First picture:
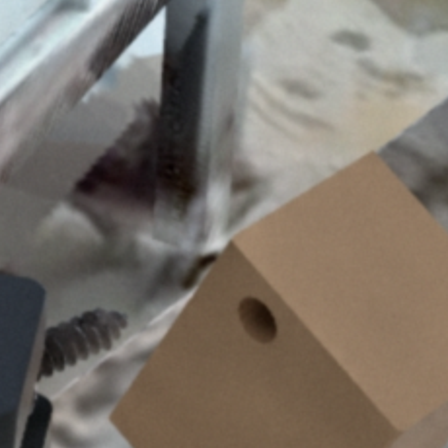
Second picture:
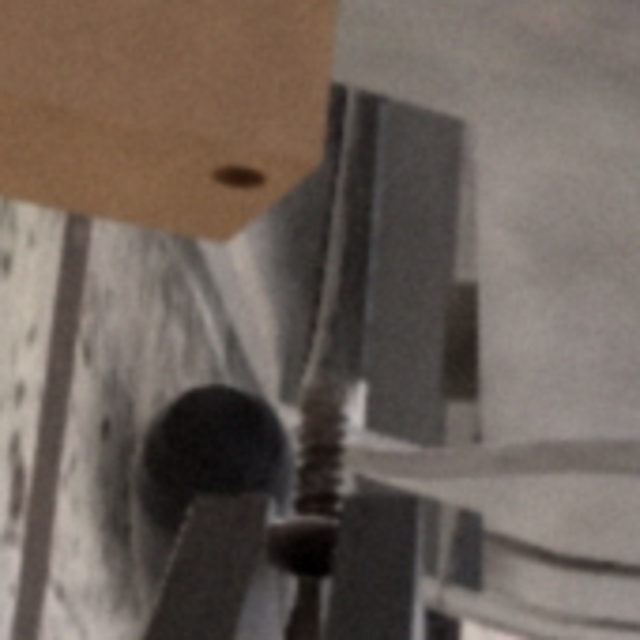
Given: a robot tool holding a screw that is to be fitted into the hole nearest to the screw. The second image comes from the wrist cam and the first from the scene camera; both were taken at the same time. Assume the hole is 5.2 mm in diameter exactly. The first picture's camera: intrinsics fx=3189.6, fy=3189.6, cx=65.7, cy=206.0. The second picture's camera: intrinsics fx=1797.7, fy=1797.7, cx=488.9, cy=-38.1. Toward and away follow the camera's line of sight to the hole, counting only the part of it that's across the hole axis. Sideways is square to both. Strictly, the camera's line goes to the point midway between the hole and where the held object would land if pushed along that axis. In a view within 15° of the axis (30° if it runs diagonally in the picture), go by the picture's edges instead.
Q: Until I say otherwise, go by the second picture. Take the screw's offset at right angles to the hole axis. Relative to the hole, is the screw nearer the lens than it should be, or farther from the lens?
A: Nearer

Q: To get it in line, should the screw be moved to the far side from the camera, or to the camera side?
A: To the far side from the camera, 2 mm.

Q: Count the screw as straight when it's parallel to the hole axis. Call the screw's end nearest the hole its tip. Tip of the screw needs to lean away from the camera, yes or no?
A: No

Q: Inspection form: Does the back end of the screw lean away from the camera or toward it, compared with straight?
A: The back end leans 8° toward the camera.

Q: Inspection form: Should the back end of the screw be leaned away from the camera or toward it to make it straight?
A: The back end should be leaned 8° away from the camera.

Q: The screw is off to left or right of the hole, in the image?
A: Right

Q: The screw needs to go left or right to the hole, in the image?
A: Left
